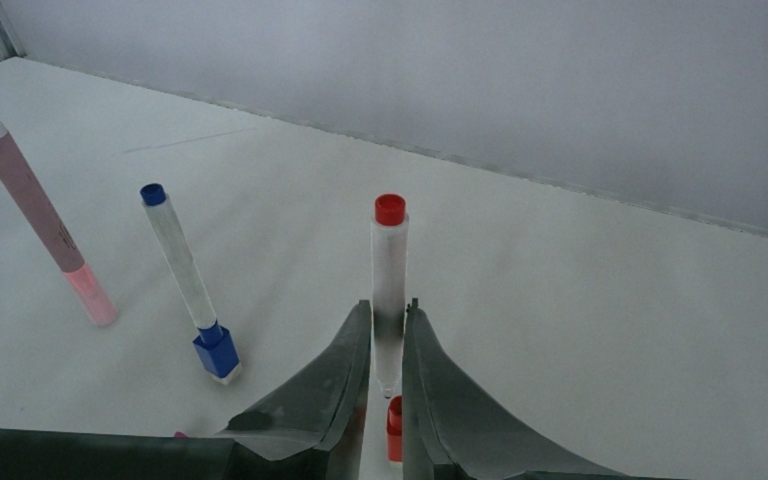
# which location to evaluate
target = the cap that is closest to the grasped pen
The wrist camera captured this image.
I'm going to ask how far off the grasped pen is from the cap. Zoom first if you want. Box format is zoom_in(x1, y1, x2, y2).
zoom_in(350, 350, 460, 460)
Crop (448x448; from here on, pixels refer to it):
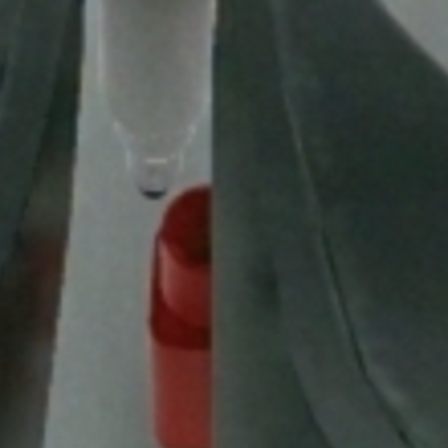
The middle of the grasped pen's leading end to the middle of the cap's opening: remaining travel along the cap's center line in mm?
10.1 mm
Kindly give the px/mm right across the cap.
10.8
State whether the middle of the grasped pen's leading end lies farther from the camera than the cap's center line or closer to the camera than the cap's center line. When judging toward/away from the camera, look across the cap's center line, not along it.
closer
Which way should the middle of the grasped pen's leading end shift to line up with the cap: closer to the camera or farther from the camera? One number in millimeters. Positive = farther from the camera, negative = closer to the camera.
2.1
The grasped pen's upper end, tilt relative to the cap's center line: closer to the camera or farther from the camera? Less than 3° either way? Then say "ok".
ok
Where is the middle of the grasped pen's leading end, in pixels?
(154, 189)
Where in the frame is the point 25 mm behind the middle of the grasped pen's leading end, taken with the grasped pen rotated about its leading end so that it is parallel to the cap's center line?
(151, 22)
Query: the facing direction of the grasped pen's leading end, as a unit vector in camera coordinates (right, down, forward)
[0.00, 0.75, 0.66]
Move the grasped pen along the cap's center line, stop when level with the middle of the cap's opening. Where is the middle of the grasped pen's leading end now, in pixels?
(155, 247)
